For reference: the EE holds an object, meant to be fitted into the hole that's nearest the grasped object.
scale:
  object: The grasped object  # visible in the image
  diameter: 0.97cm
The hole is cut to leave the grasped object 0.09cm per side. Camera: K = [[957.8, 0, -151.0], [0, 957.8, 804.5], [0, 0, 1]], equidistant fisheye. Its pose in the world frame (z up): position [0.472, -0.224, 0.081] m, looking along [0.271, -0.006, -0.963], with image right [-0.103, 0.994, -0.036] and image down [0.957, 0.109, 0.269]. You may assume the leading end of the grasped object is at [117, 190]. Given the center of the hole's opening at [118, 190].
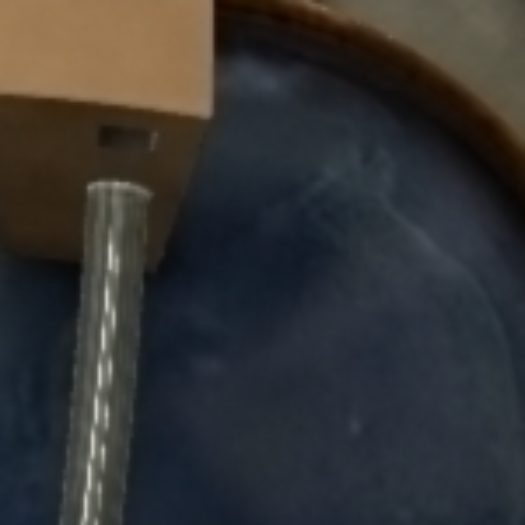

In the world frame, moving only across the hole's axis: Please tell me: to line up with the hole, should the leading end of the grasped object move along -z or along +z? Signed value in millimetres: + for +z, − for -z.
-6
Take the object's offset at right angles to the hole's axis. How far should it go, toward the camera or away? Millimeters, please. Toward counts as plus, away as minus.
-7 mm
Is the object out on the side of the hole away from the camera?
No
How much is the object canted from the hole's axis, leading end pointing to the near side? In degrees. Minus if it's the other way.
4
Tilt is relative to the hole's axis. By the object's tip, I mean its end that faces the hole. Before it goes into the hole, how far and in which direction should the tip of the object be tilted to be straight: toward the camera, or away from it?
4° away from the camera
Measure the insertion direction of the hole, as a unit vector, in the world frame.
[-1.00, 0.00, 0.00]
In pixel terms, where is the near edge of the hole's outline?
[118, 177]
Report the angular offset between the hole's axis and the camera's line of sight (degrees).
67
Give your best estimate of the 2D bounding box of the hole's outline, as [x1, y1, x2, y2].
[83, 177, 152, 203]
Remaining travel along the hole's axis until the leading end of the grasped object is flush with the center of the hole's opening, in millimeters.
3 mm
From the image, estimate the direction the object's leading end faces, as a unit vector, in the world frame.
[-1.00, -0.03, 0.07]
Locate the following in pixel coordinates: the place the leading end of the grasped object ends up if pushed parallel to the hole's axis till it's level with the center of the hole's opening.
[118, 175]
